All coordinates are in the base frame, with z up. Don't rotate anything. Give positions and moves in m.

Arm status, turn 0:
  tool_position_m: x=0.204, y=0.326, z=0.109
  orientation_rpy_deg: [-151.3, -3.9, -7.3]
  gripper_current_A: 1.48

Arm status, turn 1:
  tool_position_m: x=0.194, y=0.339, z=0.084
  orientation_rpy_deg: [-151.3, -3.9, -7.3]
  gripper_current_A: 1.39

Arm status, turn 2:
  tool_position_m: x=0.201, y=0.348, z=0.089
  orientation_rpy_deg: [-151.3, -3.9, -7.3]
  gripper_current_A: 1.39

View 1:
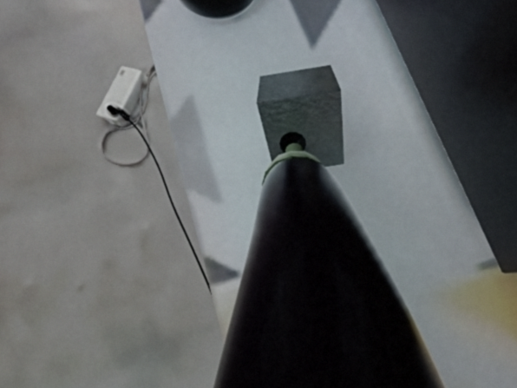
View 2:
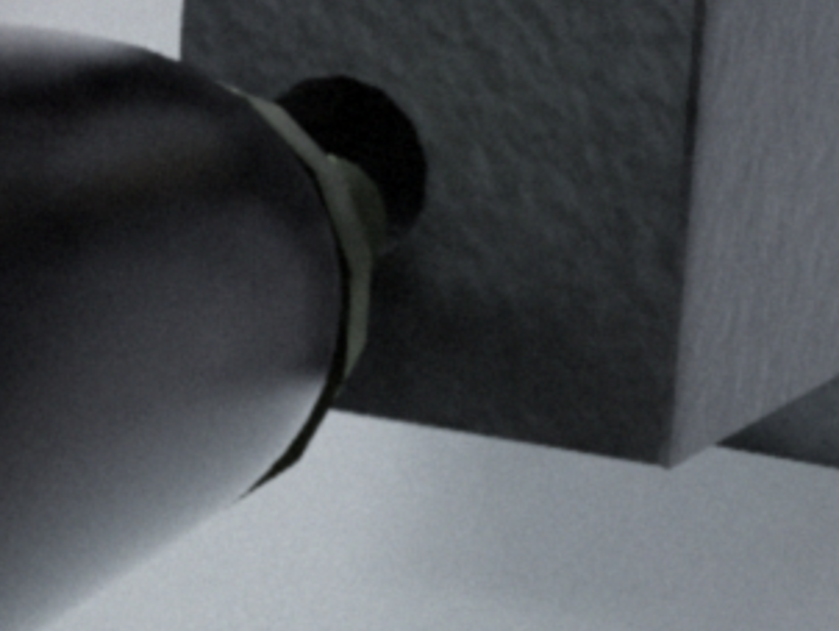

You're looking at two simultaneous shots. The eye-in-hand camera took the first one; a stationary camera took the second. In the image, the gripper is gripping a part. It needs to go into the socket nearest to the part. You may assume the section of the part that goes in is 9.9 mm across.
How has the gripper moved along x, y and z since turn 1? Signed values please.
x=0.007, y=0.009, z=0.005
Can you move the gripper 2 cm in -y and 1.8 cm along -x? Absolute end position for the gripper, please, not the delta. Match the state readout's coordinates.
x=0.183, y=0.328, z=0.089
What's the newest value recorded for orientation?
[-151.3, -3.9, -7.3]
